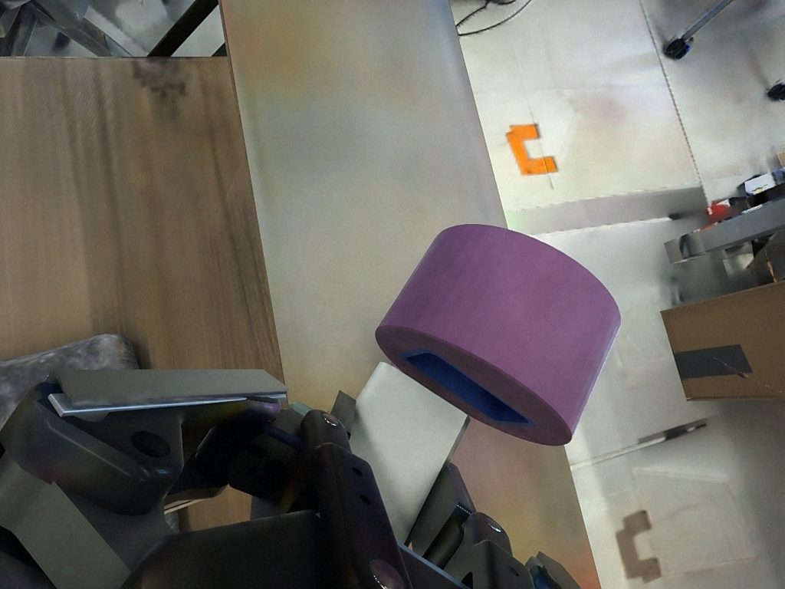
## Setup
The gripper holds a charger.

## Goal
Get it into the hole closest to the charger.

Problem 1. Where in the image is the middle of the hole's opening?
[464, 389]
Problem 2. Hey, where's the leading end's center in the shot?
[421, 393]
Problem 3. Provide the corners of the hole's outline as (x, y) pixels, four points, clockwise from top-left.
[403, 358], [430, 351], [534, 424], [493, 420]
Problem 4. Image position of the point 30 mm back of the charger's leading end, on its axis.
[378, 467]
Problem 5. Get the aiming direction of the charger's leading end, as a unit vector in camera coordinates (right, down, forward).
[0.50, -0.78, 0.38]
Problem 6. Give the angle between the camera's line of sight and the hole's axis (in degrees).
76°
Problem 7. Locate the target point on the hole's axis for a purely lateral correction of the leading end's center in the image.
[456, 405]
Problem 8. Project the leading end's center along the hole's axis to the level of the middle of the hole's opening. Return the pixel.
[429, 378]
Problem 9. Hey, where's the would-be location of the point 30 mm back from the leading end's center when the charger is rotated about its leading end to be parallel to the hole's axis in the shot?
[378, 467]
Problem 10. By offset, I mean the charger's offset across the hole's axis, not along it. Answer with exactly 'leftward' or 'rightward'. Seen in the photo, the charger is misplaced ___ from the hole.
leftward
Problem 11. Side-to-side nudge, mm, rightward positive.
12.7 mm
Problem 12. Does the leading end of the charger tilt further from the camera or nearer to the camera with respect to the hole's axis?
Further
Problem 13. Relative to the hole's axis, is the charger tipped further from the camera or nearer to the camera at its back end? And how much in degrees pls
Nearer, 3°
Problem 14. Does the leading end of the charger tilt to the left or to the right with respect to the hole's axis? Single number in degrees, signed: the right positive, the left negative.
-1
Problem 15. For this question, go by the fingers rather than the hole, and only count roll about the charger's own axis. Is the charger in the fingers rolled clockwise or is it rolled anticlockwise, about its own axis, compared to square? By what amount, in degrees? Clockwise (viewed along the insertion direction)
Anticlockwise, 8°
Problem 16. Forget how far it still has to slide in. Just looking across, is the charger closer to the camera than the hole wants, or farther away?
farther away
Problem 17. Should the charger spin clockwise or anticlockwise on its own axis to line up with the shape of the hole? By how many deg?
Clockwise, 12°
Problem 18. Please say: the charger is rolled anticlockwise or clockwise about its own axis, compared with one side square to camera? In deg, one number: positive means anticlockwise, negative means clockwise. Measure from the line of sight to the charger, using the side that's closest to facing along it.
-5
